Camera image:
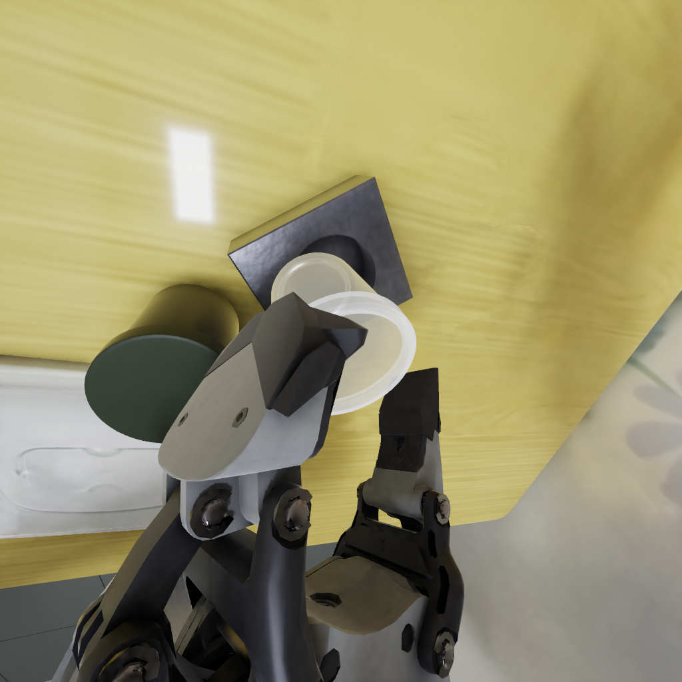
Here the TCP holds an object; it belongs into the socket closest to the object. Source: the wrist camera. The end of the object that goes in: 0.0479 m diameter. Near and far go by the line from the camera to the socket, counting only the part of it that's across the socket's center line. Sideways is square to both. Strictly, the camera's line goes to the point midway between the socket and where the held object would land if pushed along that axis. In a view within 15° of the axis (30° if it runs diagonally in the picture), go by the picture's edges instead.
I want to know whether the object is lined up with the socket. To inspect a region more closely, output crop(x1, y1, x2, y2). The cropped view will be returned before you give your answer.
crop(160, 180, 430, 450)
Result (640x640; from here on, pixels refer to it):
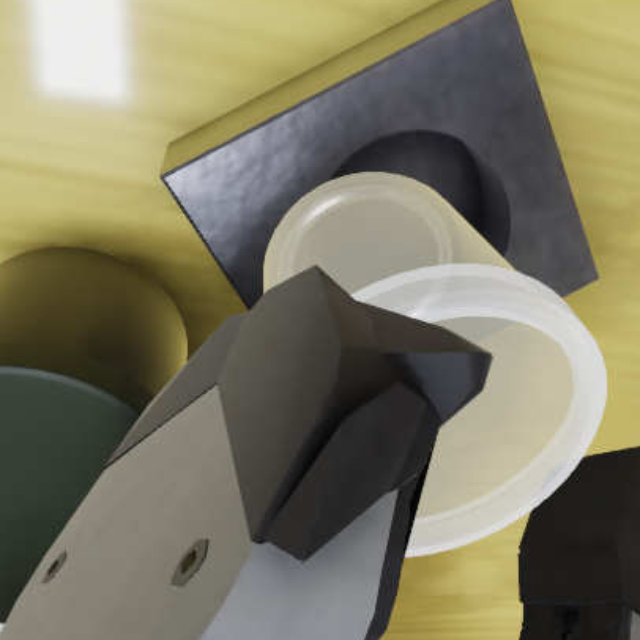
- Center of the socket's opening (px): [414, 235]
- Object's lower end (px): [365, 264]
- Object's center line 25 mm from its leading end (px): [394, 329]
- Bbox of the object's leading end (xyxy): [264, 169, 459, 344]
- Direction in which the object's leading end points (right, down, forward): [-0.29, -0.62, 0.73]
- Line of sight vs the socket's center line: 23°
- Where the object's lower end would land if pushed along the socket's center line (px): [354, 242]

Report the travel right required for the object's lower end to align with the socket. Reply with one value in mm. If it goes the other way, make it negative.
13.0

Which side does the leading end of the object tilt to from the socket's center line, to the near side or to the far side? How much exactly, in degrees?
Near side, 10°

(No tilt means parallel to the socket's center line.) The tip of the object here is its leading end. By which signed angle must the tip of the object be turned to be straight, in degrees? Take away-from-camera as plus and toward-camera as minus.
+10°
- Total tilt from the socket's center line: 10°
